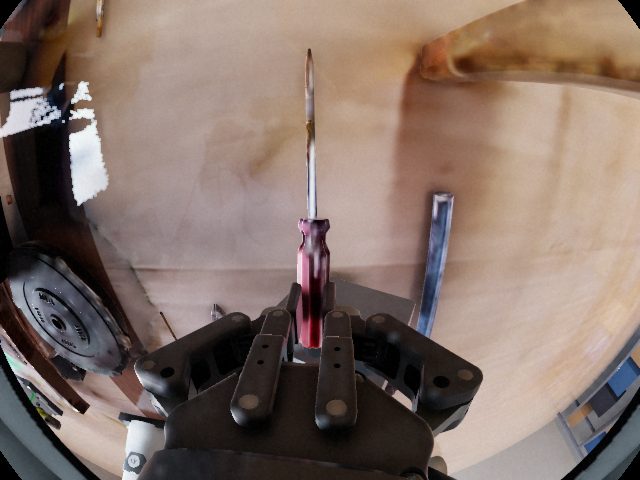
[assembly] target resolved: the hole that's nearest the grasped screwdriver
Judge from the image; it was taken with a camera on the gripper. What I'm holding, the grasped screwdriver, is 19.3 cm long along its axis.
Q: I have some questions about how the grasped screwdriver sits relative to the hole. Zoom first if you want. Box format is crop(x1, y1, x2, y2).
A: crop(230, 230, 430, 430)
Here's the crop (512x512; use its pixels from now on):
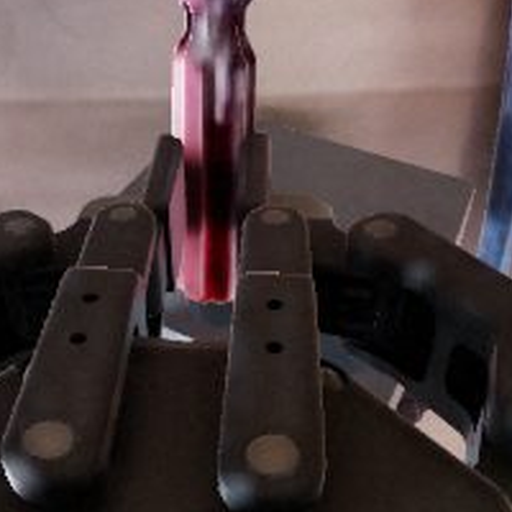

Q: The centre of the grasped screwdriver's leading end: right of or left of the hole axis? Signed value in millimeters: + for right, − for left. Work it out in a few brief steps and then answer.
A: Leading end at [212, 290], hole at [225, 296]
Gap along the axis ≈ 14.4 mm
Pushed straight in, it lands at [214, 321]
Its miss has a component of 11.9 px left
Scale that way ≈ 3.52 px/mm
Offset = 11.9 / 3.52 = 3.4 mm
Final answer: -3.4

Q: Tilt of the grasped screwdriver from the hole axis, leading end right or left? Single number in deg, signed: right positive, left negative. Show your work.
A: Leading end at [212, 290]
50 mm back along its center line: [212, 112]
If it were straight, that would be at [203, 146]
The difference has a component of 9.8 px right
At about 4.38 px/mm, that's 9.8 / 4.38 = 2.2 mm
Its rear end leans asin(2.2 / 50) = 3° that way, so its leading end points left
Final answer: -3

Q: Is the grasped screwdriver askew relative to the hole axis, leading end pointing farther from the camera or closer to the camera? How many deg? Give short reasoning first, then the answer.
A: If it were straight, the grasped screwdriver would be seen about 38° from end-on
It's seen about 57° from end-on
Its rear end leans 57 - 38 = 19° farther from the camera, so its leading end points closer to the camera
Final answer: 19° closer

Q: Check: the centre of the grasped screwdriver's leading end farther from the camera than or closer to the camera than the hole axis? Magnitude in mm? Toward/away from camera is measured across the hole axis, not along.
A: 8.8 mm closer
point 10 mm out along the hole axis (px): [224, 274]
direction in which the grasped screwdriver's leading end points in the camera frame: [-0.01, 0.98, 0.18]
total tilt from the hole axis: 19°
